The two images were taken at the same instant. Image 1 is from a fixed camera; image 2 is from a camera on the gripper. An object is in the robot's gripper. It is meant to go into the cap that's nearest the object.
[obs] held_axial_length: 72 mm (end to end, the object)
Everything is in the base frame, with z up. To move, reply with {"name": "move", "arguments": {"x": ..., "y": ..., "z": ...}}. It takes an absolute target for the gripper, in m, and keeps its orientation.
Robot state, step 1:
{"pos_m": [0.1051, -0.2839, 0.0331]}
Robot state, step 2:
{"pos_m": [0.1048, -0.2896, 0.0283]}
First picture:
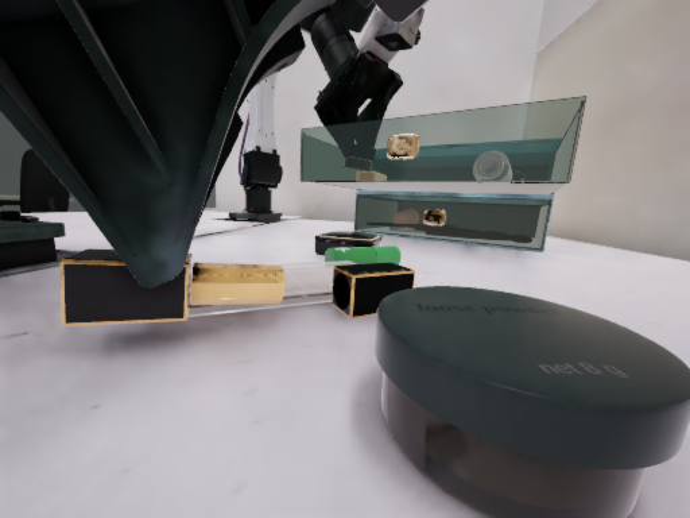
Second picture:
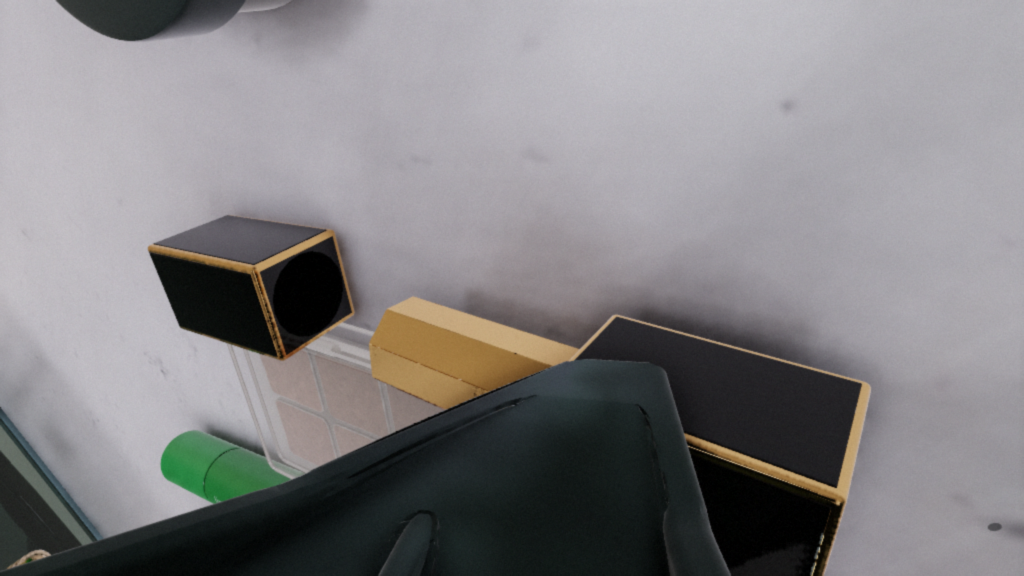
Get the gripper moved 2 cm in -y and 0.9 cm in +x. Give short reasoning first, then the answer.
Now at [0.1048, -0.2896, 0.0283]
Move by [0.0090, -0.0200, 0.0000]
x: 0.1048 + 0.0090 = 0.1138
y: -0.2896 - 0.0200 = -0.3096
z: 0.0283 + 0.0000 = 0.0283
Answer: {"name": "move", "arguments": {"x": 0.1138, "y": -0.3096, "z": 0.0283}}
